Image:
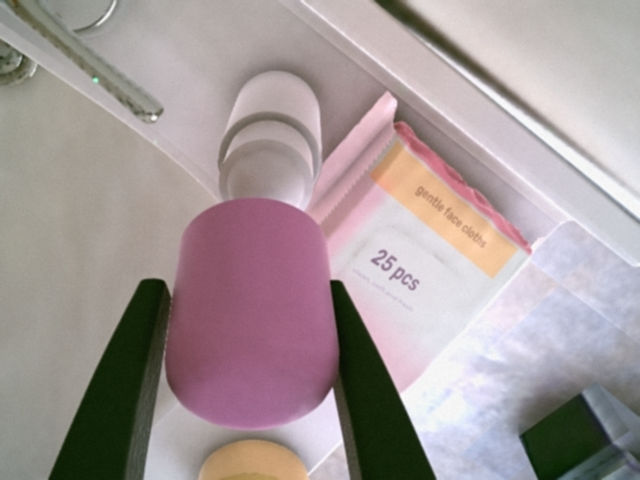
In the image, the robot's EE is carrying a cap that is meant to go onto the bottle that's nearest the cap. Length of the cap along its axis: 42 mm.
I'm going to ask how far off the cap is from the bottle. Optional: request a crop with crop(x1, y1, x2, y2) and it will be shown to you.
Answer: crop(140, 120, 370, 350)
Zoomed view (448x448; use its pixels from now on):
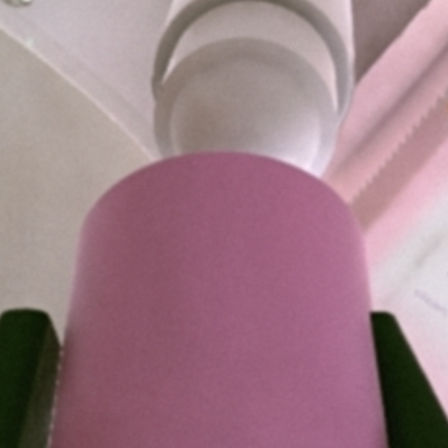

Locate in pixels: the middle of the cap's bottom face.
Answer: [222, 263]

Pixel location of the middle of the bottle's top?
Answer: [242, 152]

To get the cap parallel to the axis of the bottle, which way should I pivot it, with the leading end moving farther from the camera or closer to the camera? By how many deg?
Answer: farther, 16°

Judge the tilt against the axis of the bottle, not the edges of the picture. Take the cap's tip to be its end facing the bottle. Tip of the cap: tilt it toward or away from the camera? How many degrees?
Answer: Away, 16°

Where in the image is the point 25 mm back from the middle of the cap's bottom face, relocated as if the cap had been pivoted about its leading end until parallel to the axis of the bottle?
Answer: [206, 368]

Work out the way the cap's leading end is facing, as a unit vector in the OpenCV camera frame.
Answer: [-0.07, -0.67, 0.74]

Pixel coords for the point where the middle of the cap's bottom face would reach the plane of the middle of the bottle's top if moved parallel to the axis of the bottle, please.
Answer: [240, 152]

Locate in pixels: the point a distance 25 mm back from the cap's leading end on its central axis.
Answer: [221, 417]

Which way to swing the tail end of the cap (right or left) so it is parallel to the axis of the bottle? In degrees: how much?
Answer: left, 6°

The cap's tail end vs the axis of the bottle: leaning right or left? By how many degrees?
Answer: right, 6°
